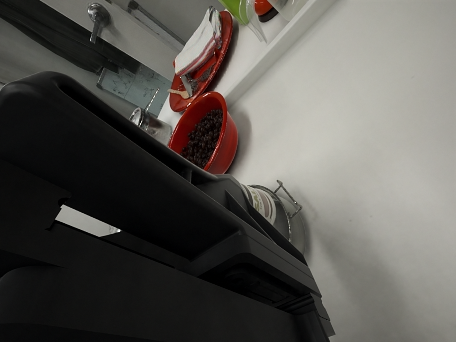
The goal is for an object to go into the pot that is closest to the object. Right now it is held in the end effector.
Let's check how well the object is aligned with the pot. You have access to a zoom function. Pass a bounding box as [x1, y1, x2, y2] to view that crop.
[160, 112, 390, 342]
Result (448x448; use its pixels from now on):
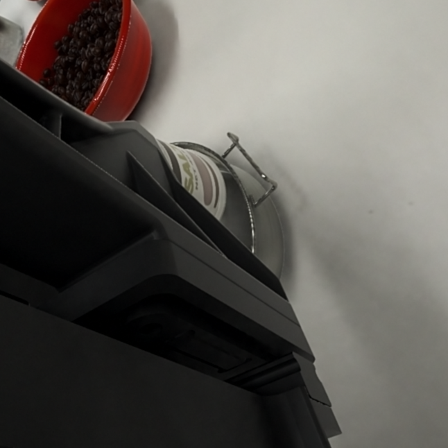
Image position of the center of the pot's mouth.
(166, 236)
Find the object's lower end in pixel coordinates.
(181, 195)
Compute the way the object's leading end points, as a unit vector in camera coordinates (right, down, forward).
[0.55, 0.29, 0.79]
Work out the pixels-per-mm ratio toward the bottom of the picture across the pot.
2.1
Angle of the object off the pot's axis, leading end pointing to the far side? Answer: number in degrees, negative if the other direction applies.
15
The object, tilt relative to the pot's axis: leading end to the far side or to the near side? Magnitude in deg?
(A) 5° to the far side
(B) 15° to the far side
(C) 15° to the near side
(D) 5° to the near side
B
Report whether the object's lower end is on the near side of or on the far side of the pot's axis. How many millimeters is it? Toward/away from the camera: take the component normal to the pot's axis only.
12.3 mm to the near side
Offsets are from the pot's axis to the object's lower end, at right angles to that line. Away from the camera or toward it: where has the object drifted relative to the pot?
Toward it
